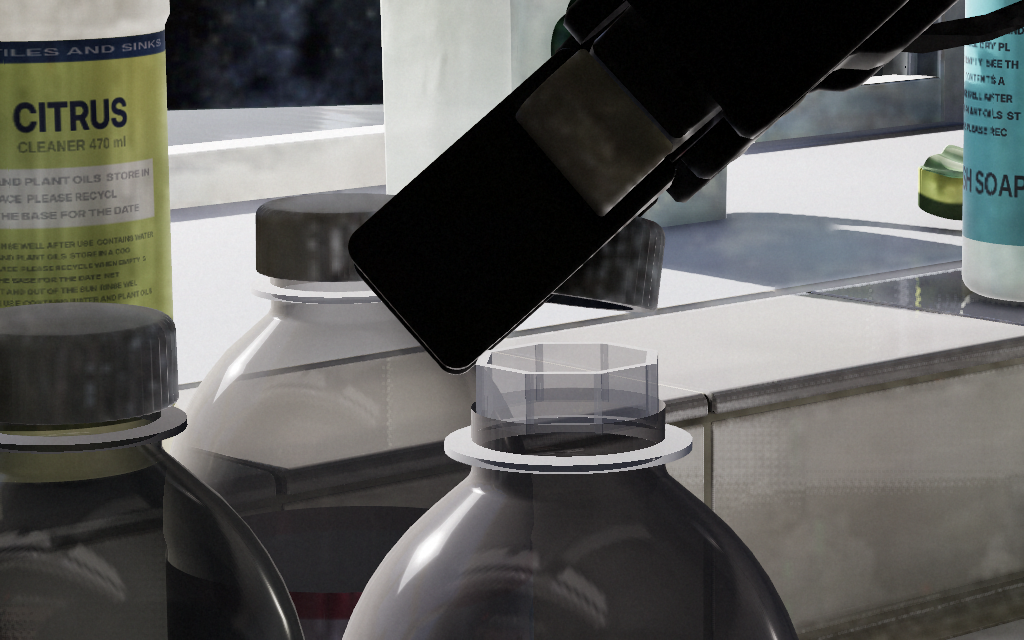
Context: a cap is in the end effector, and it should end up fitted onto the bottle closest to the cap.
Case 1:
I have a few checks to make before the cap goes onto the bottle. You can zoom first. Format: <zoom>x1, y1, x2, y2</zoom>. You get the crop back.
<zoom>350, 120, 740, 510</zoom>
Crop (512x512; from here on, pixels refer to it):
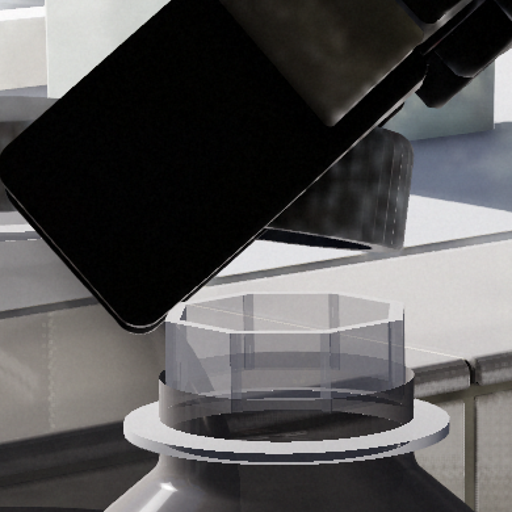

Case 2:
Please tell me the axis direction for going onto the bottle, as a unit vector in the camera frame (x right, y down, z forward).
[0.01, 0.99, 0.17]

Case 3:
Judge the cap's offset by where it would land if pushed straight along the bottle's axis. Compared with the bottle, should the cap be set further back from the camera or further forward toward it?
Further forward

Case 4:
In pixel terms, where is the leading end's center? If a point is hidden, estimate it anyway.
[251, 232]

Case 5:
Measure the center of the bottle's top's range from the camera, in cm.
40.8 cm

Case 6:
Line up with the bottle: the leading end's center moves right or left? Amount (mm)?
right, 3.3 mm

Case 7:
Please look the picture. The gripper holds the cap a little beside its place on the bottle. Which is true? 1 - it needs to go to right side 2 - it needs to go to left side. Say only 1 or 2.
1

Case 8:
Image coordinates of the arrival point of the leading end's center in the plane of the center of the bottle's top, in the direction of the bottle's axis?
[252, 304]

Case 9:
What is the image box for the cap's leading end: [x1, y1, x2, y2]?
[100, 210, 401, 253]

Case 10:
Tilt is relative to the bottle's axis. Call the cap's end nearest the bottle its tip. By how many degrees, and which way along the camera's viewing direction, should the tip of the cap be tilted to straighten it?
12.1° away from the camera

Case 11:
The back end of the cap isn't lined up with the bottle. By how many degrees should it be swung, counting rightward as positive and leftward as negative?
-8.0°

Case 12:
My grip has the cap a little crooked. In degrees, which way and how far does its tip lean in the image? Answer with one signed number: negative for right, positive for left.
8.0°

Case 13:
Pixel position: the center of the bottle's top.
[285, 310]
